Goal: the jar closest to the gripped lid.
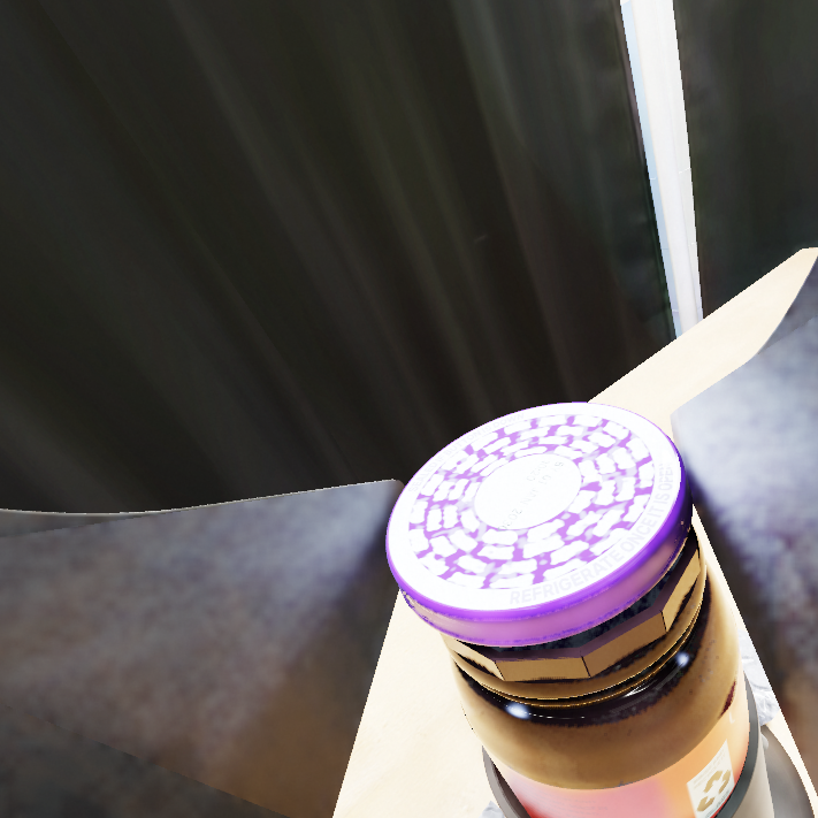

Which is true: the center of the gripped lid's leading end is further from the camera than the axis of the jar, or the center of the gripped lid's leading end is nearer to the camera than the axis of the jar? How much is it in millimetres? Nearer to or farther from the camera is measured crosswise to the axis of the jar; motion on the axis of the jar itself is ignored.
Further, 5.2 mm
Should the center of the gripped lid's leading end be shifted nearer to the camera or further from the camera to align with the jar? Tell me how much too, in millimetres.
Nearer, 5.2 mm
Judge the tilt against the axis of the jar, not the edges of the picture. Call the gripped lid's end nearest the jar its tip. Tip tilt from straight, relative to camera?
2.6° away from the camera.
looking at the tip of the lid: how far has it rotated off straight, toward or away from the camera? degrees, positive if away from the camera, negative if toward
+2.6°
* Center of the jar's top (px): x=551, y=537
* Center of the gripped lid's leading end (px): x=535, y=512
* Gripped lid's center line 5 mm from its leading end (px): x=529, y=495
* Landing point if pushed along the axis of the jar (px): x=540, y=525
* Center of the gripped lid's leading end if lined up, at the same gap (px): x=546, y=524
